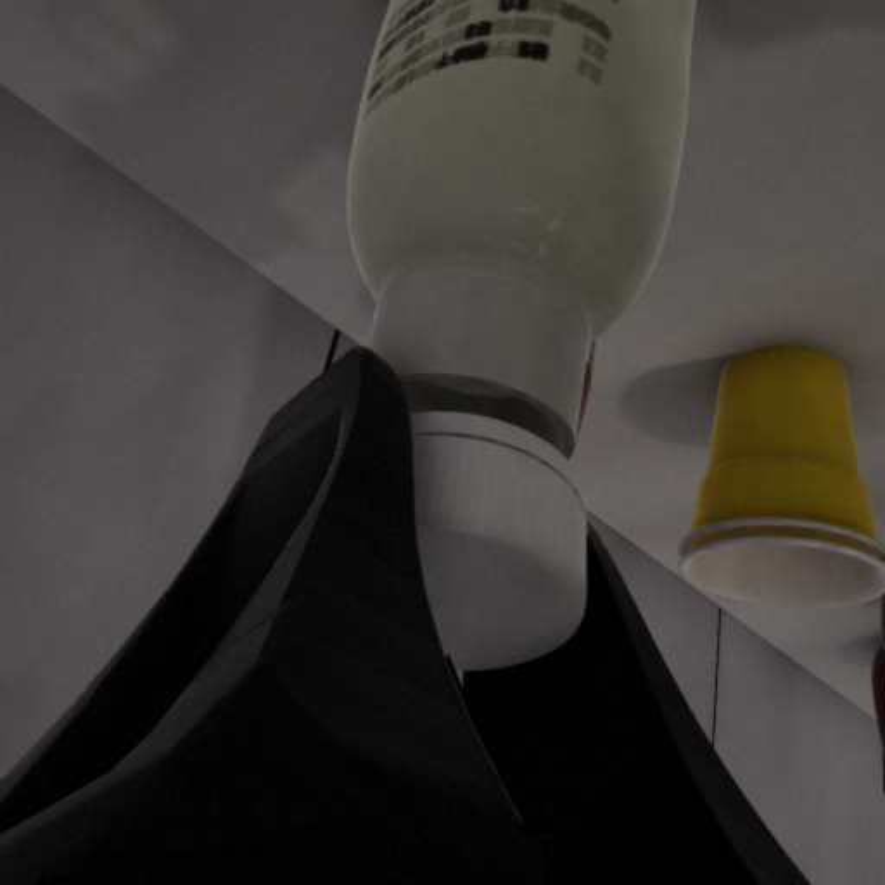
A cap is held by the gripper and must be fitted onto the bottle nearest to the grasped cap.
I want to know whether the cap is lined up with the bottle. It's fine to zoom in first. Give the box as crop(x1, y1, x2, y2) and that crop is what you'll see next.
crop(190, 240, 680, 730)
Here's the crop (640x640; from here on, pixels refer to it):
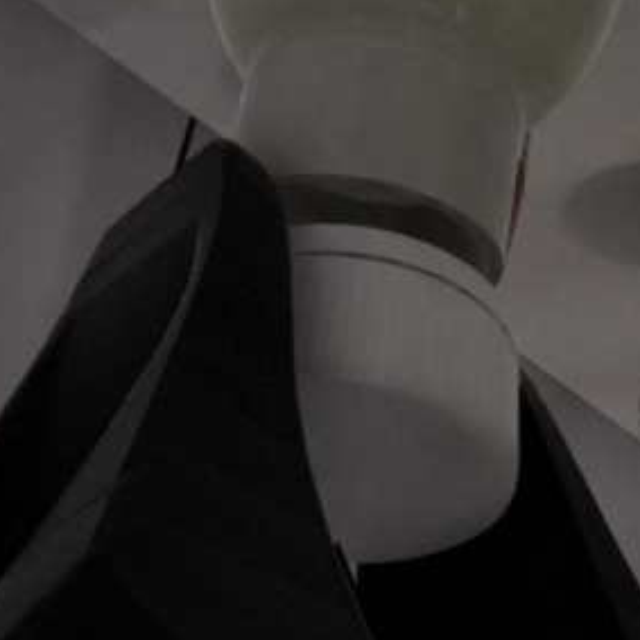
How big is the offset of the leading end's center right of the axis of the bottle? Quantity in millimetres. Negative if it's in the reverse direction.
0
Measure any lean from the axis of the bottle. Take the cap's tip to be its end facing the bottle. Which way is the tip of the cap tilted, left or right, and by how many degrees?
Left, 4 degrees
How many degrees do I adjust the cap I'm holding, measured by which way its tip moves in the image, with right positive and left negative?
4°
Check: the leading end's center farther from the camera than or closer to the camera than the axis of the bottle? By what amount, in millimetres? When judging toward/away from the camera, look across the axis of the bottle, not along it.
2 mm farther
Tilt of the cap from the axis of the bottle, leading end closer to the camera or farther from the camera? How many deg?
16 degrees farther
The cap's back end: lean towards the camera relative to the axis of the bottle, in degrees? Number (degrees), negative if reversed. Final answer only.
+16
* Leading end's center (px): (341, 344)
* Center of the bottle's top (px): (356, 251)
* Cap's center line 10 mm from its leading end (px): (333, 419)
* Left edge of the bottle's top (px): (211, 223)
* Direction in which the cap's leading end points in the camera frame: [0.08, -0.75, 0.66]
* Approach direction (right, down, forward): [0.18, -0.88, 0.43]
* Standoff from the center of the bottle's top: 11 mm
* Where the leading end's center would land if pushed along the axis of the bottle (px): (357, 260)
